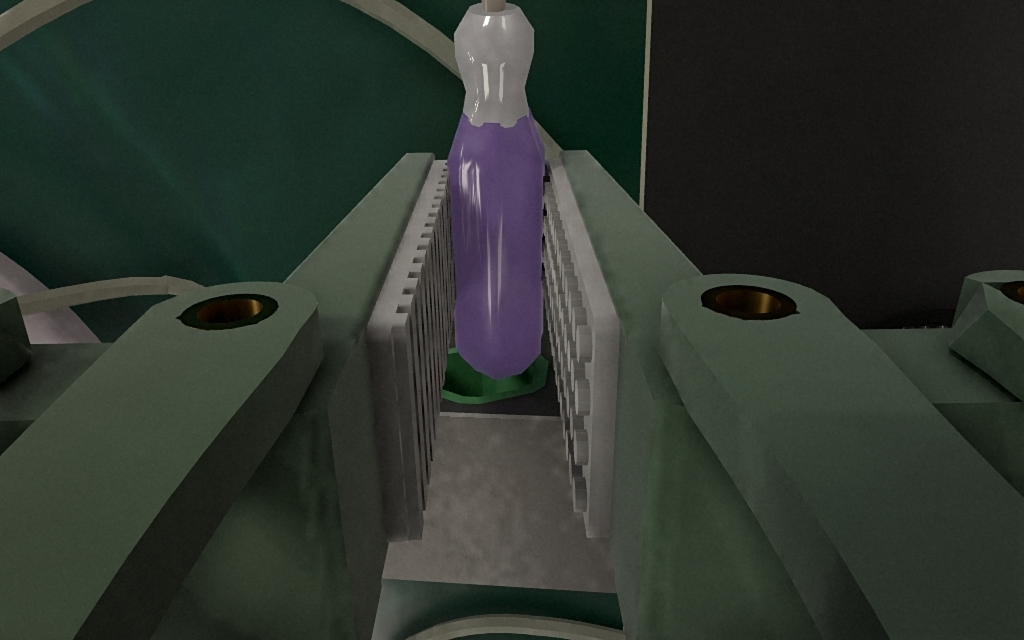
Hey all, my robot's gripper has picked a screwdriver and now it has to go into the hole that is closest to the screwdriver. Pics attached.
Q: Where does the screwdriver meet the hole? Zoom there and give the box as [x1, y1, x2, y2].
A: [290, 60, 770, 540]
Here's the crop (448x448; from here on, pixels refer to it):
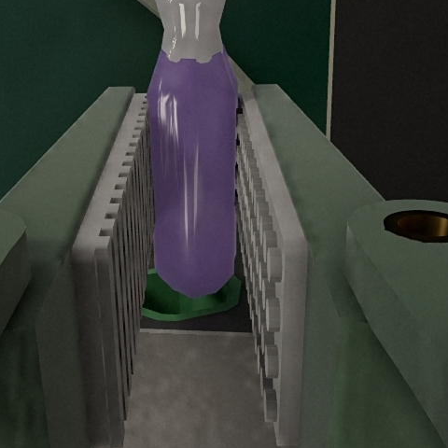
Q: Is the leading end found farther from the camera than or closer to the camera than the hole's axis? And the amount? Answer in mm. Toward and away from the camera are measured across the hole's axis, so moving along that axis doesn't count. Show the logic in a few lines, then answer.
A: Leading end at (196,280), hole at (177,290)
Gap along the axis ≈ 2.4 mm
Pushed straight in, it lands at (196,291)
Its miss has a component of 1.9 px closer to the camera
Scale that way ≈ 2.15 px/mm
Offset = 1.9 / 2.15 = 0.9 mm
Answer: 0.9 mm closer
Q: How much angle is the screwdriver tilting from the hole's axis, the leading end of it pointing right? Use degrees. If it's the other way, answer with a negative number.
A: 0
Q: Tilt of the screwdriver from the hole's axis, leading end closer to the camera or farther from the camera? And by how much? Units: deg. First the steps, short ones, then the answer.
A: If it were straight, the screwdriver would be seen about 66° from end-on
It's seen about 49° from end-on
Its rear end leans 66 - 49 = 17° closer to the camera, so its leading end points farther from the camera
Answer: 17° farther
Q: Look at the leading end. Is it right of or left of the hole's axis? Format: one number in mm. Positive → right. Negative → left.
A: 3.7
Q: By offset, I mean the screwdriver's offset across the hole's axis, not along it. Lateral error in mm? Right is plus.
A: 3.7 mm
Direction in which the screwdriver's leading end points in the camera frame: [0.00, 0.79, 0.61]
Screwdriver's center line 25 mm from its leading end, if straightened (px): (193,157)
